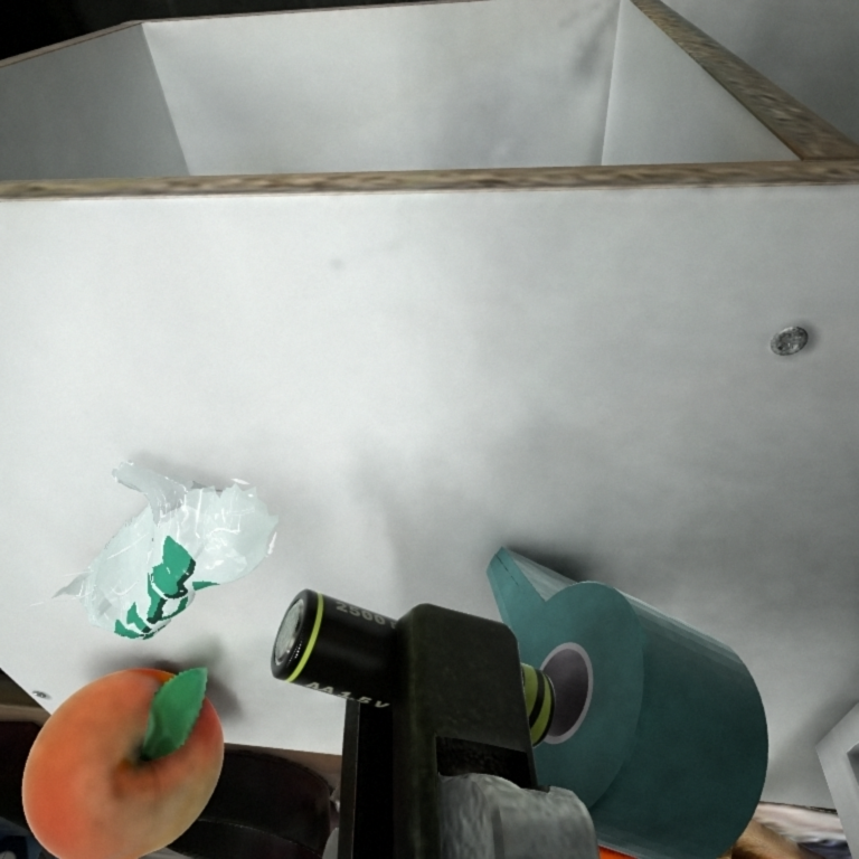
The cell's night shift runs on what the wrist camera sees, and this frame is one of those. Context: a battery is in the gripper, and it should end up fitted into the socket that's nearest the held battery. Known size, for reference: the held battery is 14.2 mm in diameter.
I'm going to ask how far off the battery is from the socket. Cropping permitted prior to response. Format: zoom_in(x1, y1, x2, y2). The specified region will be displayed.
zoom_in(200, 359, 700, 859)
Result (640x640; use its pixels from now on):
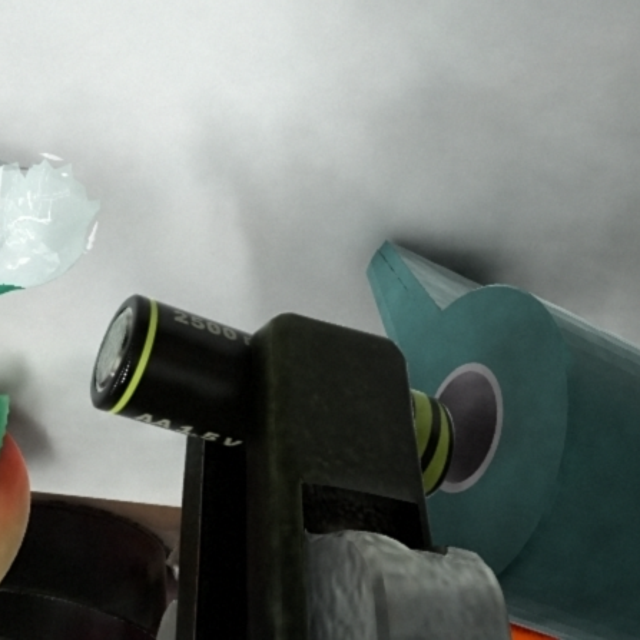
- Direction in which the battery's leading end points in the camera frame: [0.85, 0.41, 0.34]
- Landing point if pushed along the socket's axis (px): [498, 476]
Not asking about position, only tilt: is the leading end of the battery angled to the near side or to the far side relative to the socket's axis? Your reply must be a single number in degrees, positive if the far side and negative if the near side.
4.5
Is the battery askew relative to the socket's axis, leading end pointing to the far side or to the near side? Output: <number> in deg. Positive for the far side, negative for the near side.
4.5
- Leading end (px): [431, 449]
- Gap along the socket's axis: 12.3 mm
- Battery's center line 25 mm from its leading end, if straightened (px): [285, 390]
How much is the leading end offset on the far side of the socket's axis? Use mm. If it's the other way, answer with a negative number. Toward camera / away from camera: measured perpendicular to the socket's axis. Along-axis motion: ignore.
-12.4
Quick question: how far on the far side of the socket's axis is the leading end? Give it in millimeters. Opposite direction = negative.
-12.4
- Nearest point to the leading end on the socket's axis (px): [400, 399]
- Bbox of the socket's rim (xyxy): [428, 371, 496, 483]
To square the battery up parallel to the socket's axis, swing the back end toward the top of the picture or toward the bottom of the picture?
Up
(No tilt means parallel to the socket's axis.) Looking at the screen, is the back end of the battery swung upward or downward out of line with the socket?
downward
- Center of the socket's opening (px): [461, 425]
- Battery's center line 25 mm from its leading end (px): [287, 403]
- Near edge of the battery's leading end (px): [460, 462]
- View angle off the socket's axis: 55.1°
